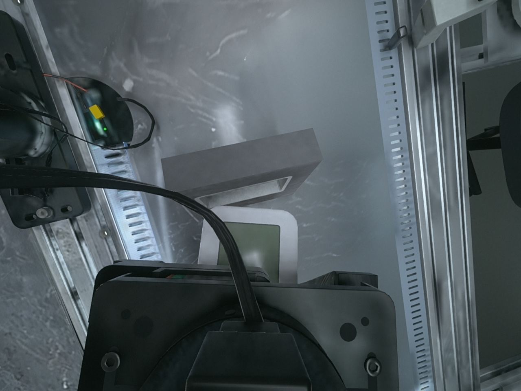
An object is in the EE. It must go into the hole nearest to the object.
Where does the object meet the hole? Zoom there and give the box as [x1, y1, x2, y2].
[190, 140, 350, 300]
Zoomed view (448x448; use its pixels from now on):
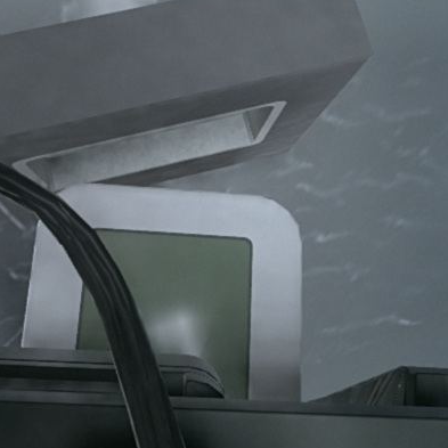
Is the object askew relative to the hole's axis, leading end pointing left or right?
Right
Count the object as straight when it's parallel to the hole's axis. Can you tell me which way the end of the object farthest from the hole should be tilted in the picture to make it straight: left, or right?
Right
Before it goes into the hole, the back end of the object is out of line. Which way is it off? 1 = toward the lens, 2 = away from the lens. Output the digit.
1
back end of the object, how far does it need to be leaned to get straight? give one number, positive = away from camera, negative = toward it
+4.0°
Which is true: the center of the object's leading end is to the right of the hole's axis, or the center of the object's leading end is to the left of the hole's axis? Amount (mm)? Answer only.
Right, 1.9 mm
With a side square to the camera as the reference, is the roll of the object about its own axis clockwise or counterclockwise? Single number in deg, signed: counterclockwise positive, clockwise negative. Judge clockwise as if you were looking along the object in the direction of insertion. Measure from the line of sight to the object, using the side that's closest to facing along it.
-0.6
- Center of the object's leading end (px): (172, 203)
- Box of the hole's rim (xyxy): [22, 103, 276, 190]
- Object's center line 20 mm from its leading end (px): (168, 266)
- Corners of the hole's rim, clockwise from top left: (22, 161), (276, 103), (252, 143), (52, 190)
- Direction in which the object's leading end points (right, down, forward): [0.05, -0.96, 0.29]
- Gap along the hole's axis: 18.0 mm
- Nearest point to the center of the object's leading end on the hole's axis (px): (166, 204)
